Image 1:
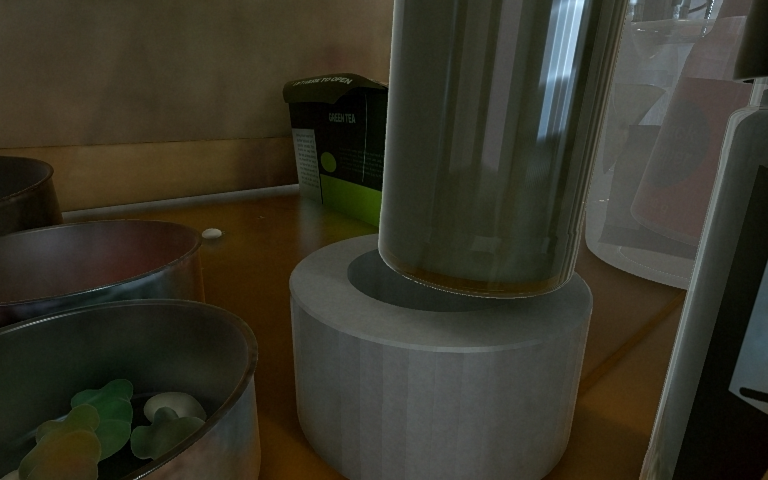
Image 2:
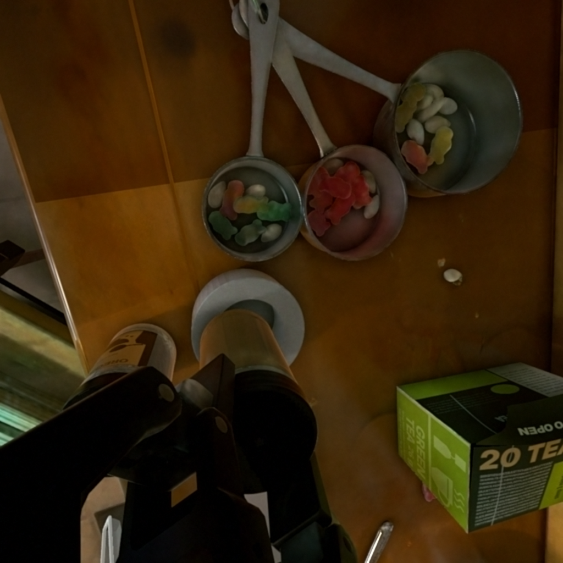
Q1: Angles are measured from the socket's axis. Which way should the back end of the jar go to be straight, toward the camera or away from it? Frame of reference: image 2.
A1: Toward the camera, by 2°.
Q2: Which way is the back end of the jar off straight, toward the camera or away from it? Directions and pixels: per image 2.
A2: Away from the camera, by 2°.
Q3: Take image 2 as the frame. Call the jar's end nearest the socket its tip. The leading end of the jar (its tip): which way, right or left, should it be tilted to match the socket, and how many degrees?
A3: Left, 2°
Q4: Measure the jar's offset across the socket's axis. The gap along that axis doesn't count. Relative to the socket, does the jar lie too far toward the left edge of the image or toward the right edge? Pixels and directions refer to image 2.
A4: It lies too far toward the left edge.
